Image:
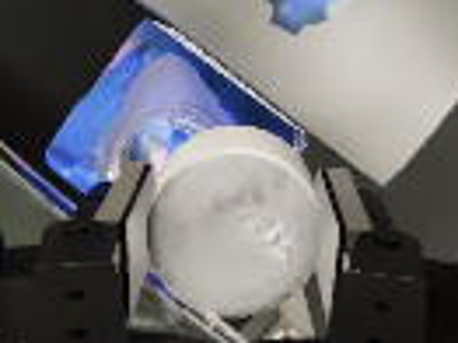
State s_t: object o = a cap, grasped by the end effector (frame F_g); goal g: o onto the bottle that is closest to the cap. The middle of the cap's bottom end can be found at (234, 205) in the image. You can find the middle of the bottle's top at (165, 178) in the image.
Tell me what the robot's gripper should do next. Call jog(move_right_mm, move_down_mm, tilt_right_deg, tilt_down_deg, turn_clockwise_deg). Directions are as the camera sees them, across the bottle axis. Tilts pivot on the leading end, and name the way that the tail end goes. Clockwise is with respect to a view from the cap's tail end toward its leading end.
jog(-20.1, -2.3, 0, -5, 0)
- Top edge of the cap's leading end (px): (235, 125)
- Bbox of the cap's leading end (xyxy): [154, 125, 314, 278]
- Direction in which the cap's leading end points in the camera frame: [0.02, -0.20, 0.98]
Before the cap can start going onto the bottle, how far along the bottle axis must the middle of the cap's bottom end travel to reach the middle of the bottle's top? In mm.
Can't tell exactly when looking along the axis: about 11 to 30 mm. A look from the side would help.
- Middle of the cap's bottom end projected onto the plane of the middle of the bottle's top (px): (235, 186)
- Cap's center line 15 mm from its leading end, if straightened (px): (234, 220)
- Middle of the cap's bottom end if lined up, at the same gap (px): (154, 195)
